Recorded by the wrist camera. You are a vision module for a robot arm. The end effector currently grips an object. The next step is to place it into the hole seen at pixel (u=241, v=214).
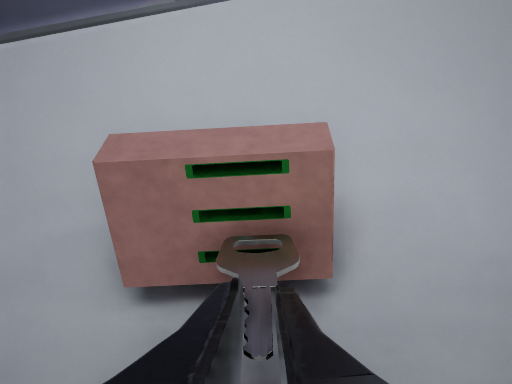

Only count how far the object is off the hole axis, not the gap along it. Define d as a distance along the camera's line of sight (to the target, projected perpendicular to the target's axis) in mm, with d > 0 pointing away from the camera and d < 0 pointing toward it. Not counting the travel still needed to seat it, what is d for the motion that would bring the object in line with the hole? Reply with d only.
-5.4
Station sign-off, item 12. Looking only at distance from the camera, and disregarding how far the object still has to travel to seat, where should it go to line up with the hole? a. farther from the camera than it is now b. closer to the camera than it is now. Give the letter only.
b
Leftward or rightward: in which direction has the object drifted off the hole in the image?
Rightward
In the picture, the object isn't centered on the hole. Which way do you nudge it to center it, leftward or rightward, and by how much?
Leftward, 5.5 mm
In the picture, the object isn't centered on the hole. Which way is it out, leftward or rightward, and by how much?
Rightward, 5.5 mm
